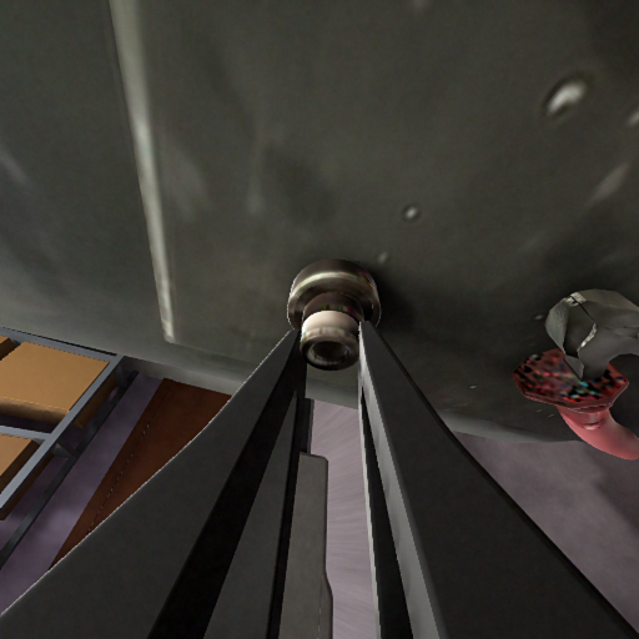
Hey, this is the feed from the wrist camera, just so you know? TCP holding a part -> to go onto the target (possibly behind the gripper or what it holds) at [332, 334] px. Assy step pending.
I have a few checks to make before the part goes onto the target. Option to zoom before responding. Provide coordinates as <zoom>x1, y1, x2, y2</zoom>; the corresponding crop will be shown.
<zoom>270, 250, 400, 380</zoom>
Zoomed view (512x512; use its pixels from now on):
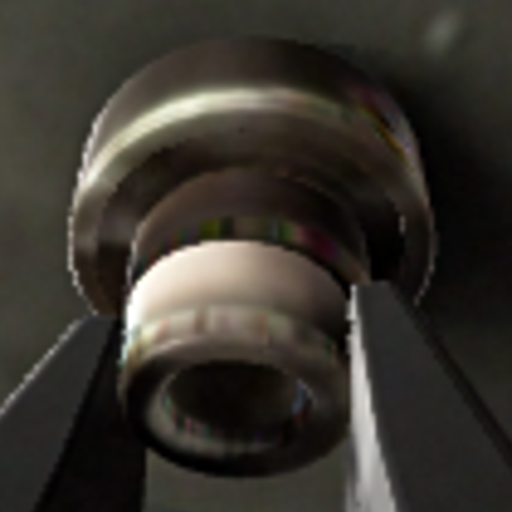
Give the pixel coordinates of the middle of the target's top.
[247, 333]
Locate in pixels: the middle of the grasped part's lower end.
[240, 315]
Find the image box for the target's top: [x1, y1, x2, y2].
[122, 240, 375, 409]
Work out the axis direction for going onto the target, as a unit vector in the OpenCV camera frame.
[0.06, -0.71, 0.71]
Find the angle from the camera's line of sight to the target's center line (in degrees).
49°
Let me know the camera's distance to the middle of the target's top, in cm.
6.8 cm
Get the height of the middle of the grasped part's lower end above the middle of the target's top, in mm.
0.9 mm
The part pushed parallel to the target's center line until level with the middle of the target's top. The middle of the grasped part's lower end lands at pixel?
[240, 306]
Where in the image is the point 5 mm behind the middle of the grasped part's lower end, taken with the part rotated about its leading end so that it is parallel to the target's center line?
[238, 370]
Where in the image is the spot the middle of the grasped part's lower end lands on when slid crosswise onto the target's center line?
[247, 343]
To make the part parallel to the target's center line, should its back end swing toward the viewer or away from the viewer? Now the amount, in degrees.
0°
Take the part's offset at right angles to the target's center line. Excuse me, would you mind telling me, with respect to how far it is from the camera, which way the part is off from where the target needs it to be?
Too near the camera
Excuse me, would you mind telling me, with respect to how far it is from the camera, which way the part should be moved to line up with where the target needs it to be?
Farther from the camera
